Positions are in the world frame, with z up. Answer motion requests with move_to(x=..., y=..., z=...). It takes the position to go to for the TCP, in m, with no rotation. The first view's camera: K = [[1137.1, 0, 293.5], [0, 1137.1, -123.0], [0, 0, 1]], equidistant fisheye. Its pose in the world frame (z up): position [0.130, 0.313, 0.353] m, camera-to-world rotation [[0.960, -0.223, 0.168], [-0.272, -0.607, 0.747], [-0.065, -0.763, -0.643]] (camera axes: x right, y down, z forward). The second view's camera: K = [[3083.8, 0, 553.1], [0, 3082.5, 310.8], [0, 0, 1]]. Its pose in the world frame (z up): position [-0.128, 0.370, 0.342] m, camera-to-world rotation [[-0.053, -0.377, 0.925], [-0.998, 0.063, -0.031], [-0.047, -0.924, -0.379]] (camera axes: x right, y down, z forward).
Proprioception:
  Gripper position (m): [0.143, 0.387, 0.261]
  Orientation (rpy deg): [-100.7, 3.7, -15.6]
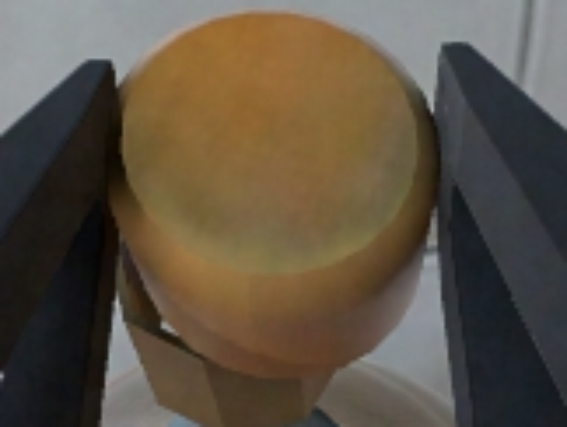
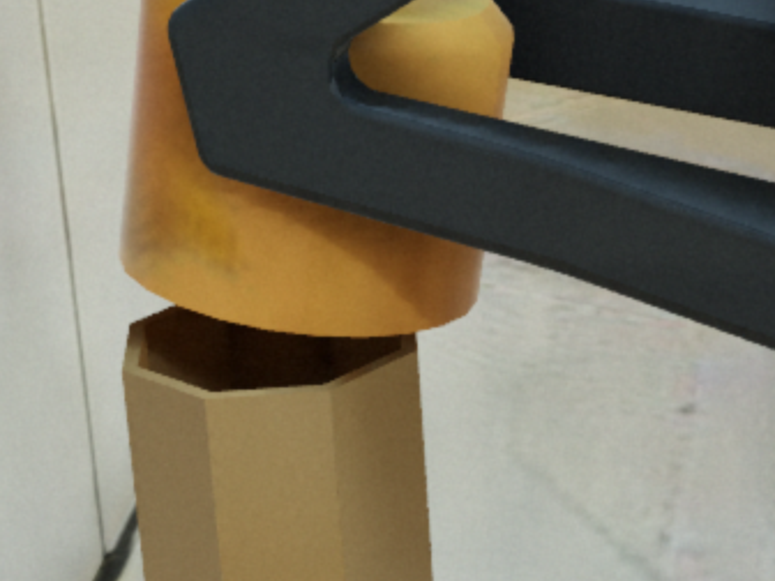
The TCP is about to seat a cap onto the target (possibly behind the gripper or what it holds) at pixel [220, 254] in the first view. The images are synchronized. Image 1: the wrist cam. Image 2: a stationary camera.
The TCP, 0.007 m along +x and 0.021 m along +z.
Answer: move_to(x=0.150, y=0.387, z=0.282)
